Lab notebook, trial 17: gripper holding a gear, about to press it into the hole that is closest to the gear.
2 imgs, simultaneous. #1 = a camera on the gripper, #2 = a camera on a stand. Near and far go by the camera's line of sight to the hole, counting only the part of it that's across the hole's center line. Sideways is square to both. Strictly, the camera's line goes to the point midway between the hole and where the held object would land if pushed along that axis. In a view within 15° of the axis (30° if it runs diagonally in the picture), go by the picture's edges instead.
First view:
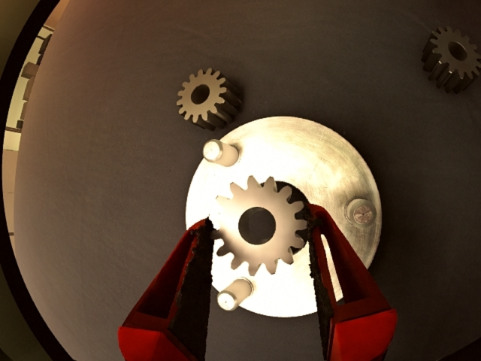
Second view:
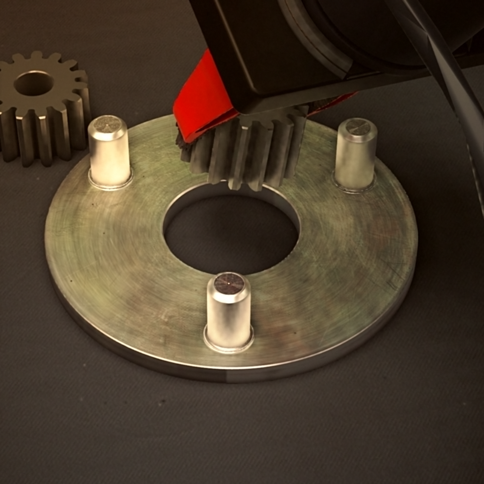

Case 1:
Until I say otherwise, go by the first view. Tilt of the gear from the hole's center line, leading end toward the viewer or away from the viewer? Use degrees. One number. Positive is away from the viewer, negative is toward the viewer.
13
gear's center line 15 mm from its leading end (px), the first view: (259, 225)
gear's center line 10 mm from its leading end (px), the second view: (241, 134)
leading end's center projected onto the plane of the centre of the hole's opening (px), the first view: (277, 219)
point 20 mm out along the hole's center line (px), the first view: (264, 224)
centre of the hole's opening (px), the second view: (231, 225)
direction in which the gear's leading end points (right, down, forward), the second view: [-0.15, 0.81, 0.57]
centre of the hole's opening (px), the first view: (273, 220)
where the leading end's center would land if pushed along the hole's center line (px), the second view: (237, 222)
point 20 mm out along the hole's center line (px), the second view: (231, 185)
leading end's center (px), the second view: (237, 158)
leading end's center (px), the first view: (263, 224)
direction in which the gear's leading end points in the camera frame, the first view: [0.20, 0.16, 0.97]
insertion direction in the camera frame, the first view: [0.39, 0.06, 0.92]
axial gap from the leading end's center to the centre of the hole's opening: 31.1 mm
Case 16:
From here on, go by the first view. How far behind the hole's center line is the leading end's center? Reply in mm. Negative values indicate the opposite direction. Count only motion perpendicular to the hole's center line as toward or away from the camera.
-2.8
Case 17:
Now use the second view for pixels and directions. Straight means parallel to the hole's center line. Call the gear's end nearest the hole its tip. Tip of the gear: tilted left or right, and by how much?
Left by 8°
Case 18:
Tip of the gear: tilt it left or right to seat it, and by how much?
Right by 8°
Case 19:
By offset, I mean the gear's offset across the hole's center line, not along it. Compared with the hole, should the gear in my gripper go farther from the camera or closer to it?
It should go closer to the camera.
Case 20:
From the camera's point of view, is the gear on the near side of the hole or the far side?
The far side.
